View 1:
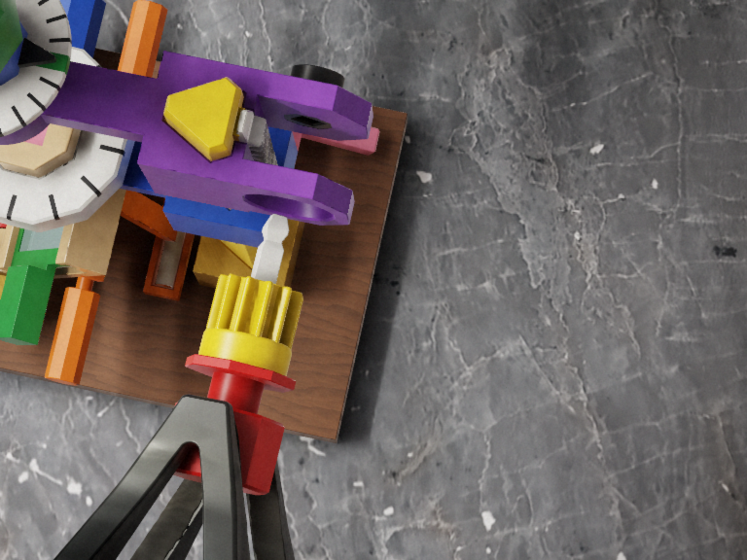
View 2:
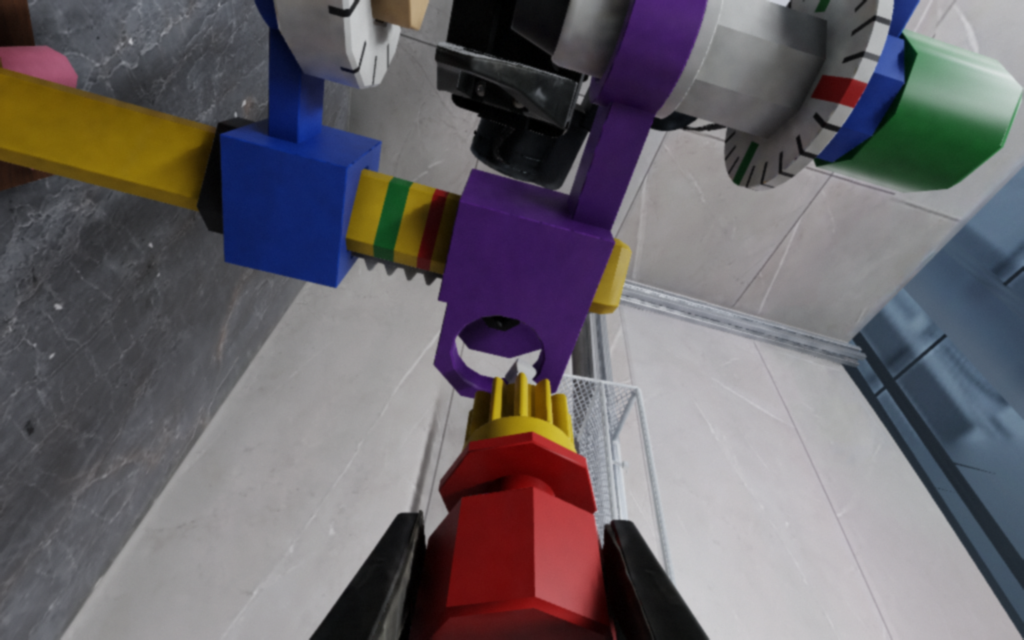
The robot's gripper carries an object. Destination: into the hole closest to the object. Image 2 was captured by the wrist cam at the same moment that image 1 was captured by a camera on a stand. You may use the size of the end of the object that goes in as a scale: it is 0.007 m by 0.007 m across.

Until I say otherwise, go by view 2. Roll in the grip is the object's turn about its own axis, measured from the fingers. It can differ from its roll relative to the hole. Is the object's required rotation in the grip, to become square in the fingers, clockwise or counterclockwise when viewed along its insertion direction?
Counterclockwise
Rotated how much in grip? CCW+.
-31°
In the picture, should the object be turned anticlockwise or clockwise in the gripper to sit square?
anticlockwise
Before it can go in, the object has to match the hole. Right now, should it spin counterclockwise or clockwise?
clockwise
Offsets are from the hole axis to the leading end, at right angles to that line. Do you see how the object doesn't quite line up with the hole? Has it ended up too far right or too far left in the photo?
It's ended up too far right.
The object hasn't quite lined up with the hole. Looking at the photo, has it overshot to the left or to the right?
It has overshot to the right.
